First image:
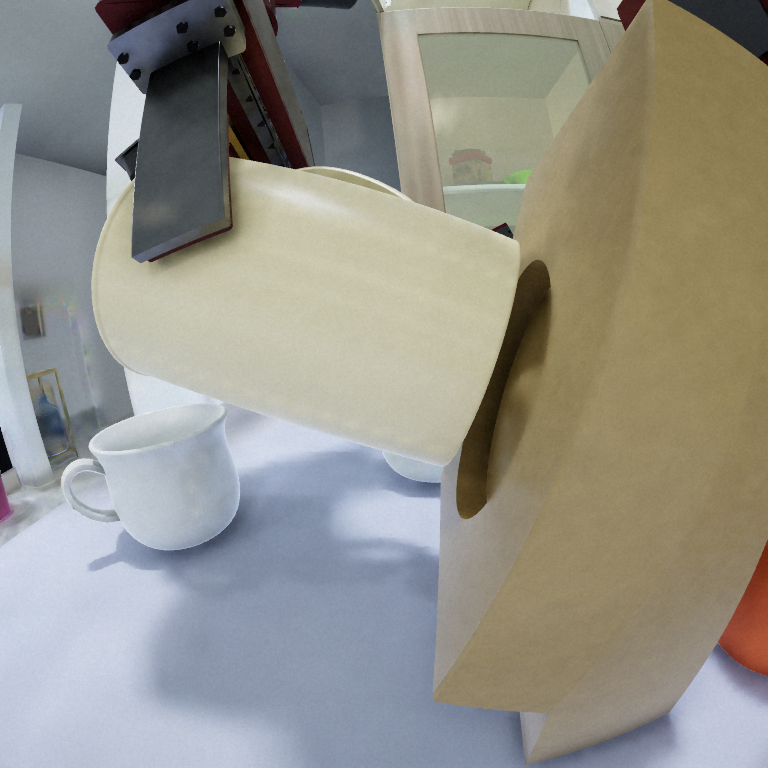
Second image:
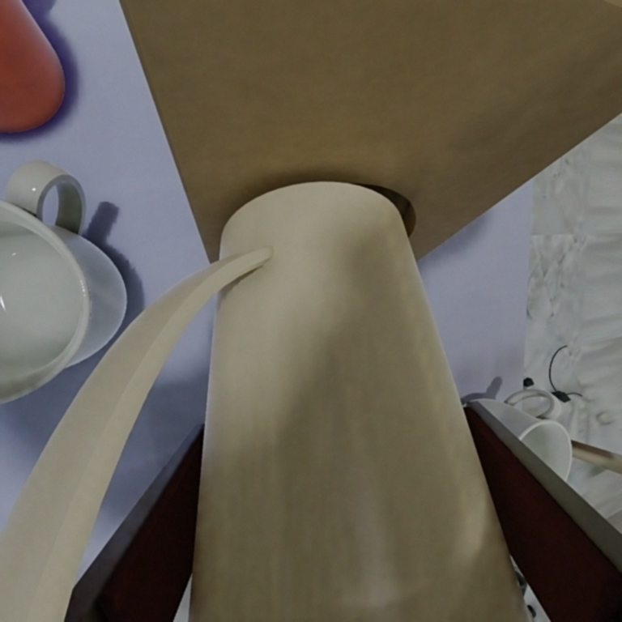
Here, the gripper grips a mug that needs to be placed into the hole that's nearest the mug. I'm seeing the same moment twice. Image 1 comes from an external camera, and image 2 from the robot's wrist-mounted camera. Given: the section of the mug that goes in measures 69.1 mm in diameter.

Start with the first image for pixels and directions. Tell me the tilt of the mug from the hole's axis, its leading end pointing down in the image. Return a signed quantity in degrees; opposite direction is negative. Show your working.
Leading end at (479, 353)
50 mm back along its center line: (319, 302)
If it were straight, that would be at (317, 308)
The difference has a component of 6.3 px up in the image
At about 3.3 px/mm, that's 6.3 / 3.3 = 1.9 mm
Its tail end leans asin(1.9 / 50) = 2° that way, so its leading end points down in the image
=> 2

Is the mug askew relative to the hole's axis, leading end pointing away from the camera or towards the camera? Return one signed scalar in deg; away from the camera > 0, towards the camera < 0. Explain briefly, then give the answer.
If it were straight, the mug would be seen about 82° from end-on
It's seen about 84° from end-on
Its tail end leans 84 - 82 = 2° away from the camera, so its leading end points towards the camera
=> -2

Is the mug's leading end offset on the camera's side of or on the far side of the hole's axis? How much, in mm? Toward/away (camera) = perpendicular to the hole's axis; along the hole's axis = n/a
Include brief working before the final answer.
The first image: leading end at (479, 353), hole at (497, 387)
The second image: leading end at (312, 248), hole at (329, 244)
Let g be the gap along the axis, d the offset away from the first image's camera, and s the offset downward in the first image
s ≈ -7.6 mm
In the first image it looks 7.6 mm out along the axis: 0.98 g + 0.2 d + 0.01 s = 7.6
In the second image it looks -7.1 mm across the axis (right is positive): -0.97 d - 0.26 s = -7.1
Solving: g = 5.9 mm, d = 9.4 mm
=> 9.4 mm to the far side

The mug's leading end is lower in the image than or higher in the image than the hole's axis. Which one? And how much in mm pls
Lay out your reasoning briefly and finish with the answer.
Leading end at (479, 353), hole at (497, 387)
Gap along the axis ≈ 5.9 mm
Pushed straight in, it lands at (498, 359)
Its miss has a component of 27.4 px up in the image
Scale that way ≈ 3.58 px/mm
Offset = 27.4 / 3.58 = 7.7 mm
=> 7.7 mm higher
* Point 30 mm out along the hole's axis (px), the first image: (389, 356)
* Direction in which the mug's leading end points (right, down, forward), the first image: [0.94, 0.32, -0.10]
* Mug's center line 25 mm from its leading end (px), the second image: (318, 308)
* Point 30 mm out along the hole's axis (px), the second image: (339, 310)
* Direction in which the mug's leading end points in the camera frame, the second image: [-0.10, -0.95, 0.29]
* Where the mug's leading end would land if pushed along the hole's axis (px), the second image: (310, 235)

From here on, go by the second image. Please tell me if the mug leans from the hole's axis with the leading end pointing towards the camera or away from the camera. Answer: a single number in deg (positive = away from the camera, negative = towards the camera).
2

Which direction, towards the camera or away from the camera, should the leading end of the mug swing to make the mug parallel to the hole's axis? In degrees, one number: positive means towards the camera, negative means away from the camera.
2
